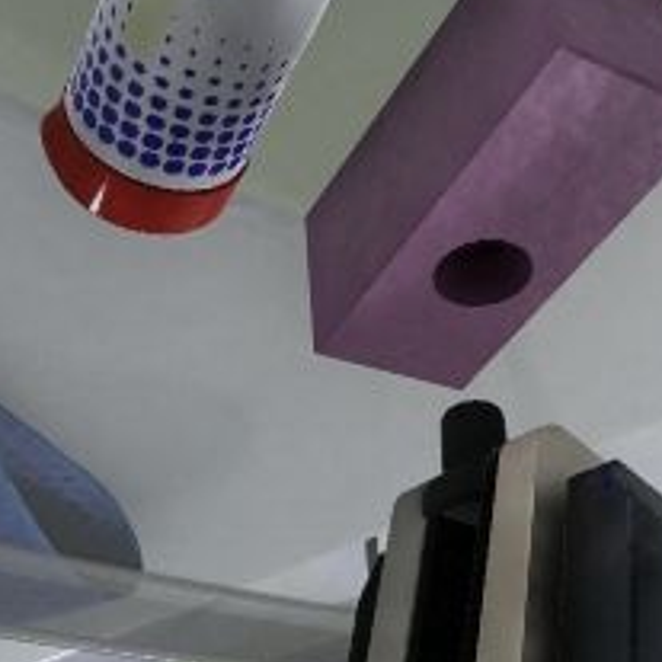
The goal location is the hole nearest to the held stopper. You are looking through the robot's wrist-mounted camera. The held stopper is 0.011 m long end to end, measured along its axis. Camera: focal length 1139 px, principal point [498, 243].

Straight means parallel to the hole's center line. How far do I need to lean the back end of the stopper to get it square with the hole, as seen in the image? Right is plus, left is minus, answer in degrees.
4°

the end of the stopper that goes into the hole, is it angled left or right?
right

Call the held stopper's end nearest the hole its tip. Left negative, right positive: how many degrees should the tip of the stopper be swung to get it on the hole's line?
-4°

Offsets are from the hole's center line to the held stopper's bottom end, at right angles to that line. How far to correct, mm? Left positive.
-4 mm

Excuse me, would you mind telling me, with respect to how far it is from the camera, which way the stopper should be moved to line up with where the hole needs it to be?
Farther from the camera

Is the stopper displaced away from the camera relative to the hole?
No

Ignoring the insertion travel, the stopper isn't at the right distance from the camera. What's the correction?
Move it farther from the camera.
